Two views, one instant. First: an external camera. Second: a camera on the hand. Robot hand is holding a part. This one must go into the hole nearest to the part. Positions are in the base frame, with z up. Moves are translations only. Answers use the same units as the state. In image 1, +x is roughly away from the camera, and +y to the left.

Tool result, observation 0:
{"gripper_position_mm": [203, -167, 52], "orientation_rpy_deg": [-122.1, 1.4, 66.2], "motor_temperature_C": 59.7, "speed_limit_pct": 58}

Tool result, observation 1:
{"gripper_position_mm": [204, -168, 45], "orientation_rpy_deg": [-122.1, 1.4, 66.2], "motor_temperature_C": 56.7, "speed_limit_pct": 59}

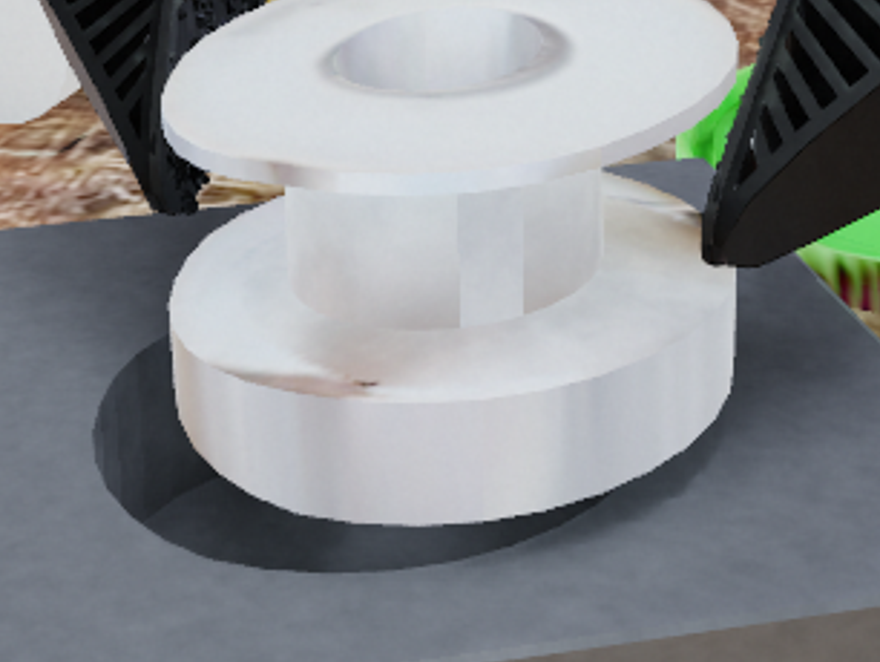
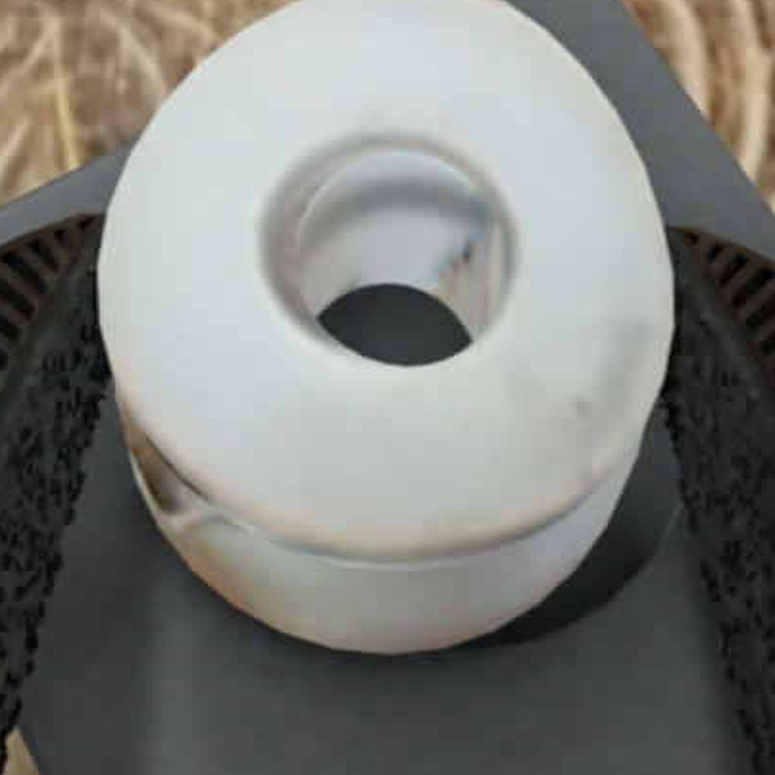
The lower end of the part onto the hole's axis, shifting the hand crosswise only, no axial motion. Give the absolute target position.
[205, -161, 45]

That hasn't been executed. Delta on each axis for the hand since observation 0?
[1, -1, -7]

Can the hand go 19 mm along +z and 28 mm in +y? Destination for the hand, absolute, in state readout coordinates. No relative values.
[204, -140, 64]
